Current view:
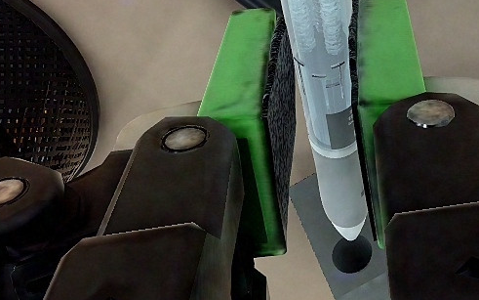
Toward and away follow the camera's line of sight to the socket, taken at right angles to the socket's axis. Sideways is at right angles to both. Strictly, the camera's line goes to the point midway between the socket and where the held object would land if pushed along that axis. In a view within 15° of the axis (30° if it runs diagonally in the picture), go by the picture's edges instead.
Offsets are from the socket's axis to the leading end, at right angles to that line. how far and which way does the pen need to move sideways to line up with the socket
2.6 mm left
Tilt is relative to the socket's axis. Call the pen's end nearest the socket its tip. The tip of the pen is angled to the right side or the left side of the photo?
It is angled to the left side.
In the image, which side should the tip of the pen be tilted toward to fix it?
Right
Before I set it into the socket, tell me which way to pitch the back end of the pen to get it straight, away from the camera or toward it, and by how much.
Away from the camera by 11°
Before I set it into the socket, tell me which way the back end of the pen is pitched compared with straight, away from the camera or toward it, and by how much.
Toward the camera by 11°
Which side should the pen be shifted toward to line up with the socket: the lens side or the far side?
the far side
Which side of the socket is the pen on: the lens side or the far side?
the lens side
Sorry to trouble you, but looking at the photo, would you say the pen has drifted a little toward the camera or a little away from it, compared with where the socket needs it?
toward
